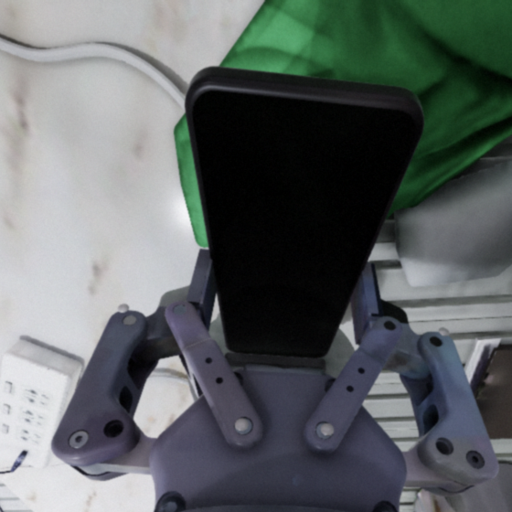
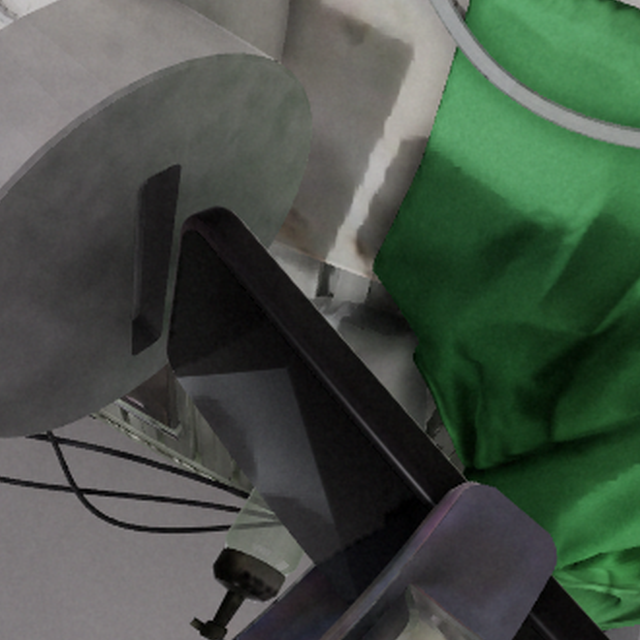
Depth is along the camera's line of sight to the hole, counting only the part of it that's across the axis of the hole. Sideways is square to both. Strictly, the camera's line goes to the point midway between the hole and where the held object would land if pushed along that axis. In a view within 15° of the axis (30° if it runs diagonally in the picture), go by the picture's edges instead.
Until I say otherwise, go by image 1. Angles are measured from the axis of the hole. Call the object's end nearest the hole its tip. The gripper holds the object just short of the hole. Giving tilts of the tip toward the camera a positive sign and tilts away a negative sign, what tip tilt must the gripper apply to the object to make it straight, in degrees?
+10°
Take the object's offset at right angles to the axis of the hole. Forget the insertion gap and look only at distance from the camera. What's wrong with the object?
Too far from the camera.
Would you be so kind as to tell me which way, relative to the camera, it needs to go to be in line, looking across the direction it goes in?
Toward the camera
